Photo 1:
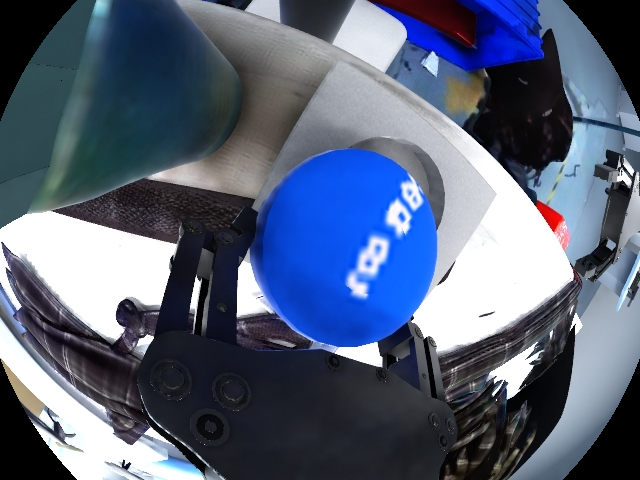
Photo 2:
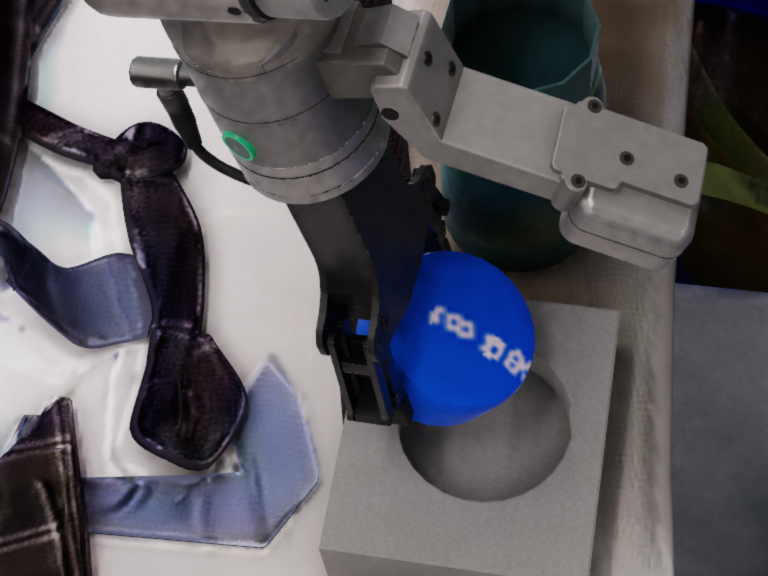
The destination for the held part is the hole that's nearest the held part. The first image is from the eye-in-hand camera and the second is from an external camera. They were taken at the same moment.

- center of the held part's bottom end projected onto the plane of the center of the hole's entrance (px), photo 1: (326, 230)
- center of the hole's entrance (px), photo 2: (484, 418)
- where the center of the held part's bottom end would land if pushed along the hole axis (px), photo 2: (435, 366)
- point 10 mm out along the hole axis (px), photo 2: (484, 409)
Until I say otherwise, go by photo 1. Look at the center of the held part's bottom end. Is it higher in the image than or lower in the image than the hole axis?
lower
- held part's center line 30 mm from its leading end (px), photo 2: (461, 323)
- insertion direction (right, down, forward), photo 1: [-0.13, -0.41, 0.90]
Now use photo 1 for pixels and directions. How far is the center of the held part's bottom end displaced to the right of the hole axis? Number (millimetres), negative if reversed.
-32
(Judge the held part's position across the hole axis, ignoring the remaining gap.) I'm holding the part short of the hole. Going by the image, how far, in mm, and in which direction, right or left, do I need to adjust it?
32 mm, right
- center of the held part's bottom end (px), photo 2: (433, 346)
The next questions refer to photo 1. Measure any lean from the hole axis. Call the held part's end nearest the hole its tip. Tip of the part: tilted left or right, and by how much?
Left by 14°
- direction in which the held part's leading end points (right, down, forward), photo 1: [-0.35, -0.01, 0.94]
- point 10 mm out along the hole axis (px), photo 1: (393, 215)
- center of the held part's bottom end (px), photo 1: (333, 248)
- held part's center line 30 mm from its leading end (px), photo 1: (370, 252)
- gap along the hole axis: 21 mm
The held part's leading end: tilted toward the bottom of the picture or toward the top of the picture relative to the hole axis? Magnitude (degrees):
down, 22°
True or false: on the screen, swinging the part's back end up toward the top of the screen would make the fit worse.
True
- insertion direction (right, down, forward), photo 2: [0.07, 0.47, 0.88]
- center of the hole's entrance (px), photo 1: (386, 209)
